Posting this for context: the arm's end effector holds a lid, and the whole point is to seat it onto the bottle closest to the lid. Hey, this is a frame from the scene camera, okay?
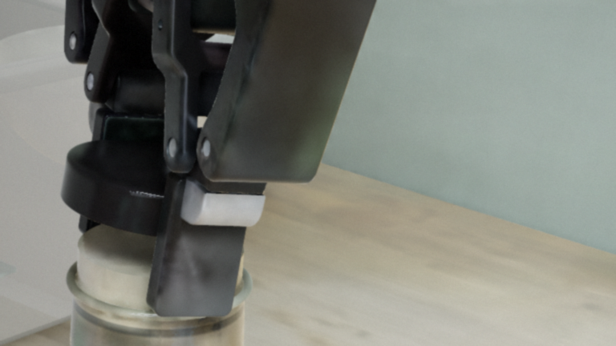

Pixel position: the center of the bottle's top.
[161, 246]
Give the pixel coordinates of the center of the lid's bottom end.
[152, 207]
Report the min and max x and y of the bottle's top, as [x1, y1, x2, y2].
[78, 216, 242, 278]
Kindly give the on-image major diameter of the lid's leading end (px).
187 px
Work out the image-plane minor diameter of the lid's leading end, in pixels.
55 px
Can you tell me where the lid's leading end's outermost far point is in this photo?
[153, 181]
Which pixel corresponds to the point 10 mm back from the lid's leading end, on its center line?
[159, 172]
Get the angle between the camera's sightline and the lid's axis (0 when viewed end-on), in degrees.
73°
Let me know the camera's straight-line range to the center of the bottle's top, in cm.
48.1 cm
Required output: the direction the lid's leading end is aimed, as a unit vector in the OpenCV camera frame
[-0.19, 0.95, 0.26]
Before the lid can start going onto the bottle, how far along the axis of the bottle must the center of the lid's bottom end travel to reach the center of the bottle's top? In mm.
11.5 mm
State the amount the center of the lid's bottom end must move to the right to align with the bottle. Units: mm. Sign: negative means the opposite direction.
2.6
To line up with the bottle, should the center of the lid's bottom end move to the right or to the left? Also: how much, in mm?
Right, 2.6 mm
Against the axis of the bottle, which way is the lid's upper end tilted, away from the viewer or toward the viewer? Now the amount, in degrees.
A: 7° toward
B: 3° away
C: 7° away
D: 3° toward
B
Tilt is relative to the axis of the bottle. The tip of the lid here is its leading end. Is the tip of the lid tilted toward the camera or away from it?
toward
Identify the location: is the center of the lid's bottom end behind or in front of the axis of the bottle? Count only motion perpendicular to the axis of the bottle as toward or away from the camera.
In front
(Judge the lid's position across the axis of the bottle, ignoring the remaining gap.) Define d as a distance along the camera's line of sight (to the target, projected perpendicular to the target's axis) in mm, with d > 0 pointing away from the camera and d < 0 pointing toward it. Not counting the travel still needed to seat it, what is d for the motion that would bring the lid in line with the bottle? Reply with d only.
1.3
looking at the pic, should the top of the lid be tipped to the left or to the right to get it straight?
left
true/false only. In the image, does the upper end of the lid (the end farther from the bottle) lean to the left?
false
